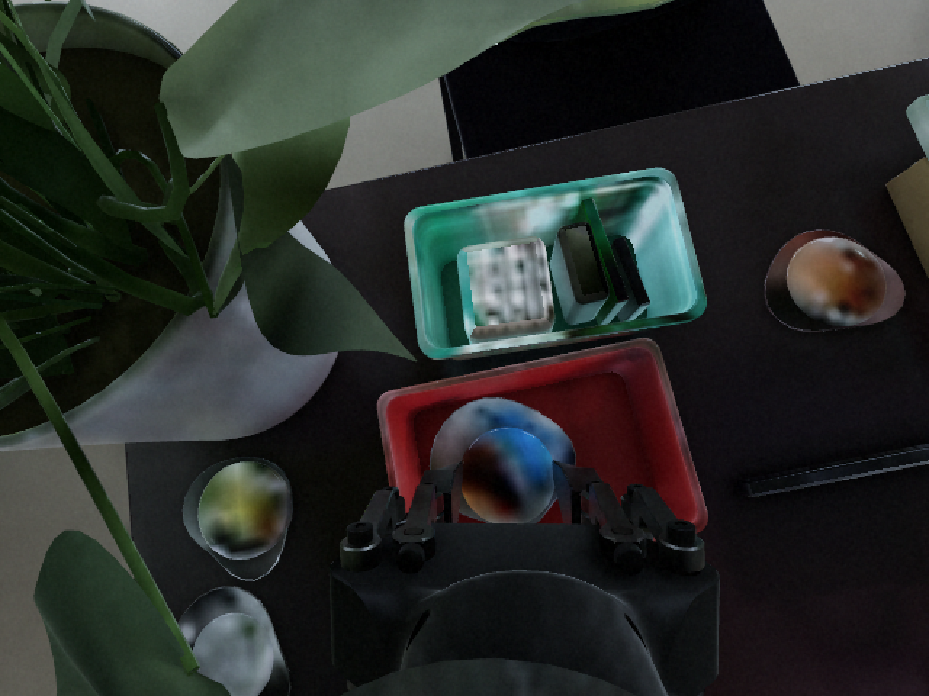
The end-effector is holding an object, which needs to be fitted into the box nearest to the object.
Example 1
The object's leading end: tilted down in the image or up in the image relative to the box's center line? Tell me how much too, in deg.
Unclear from this view: probably between 16 degrees up and 17 degrees down. I'd look again from closer, or from another side.

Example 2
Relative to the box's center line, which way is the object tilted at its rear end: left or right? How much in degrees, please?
Can't tell exactly from this view: somewhere between 12 degrees left and 21 degrees right. I'd look again from closer, or from another side.

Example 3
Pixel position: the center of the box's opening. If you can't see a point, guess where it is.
(535, 458)

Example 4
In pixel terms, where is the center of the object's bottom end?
(502, 460)

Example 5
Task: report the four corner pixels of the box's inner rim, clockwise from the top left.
(381, 398), (652, 342), (704, 524), (411, 580)

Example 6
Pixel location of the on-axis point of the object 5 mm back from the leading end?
(502, 461)

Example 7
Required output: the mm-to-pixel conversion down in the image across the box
2.1

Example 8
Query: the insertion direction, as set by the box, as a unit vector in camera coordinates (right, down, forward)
[0.08, 0.20, 0.98]

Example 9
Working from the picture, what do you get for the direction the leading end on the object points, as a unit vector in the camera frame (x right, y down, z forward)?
[0.07, 0.20, 0.98]

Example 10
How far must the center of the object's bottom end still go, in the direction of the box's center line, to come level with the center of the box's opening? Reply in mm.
Unclear when looking along the axis: probably 0 to 16 mm. A side view would help.

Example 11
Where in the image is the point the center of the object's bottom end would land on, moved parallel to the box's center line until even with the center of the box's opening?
(502, 460)
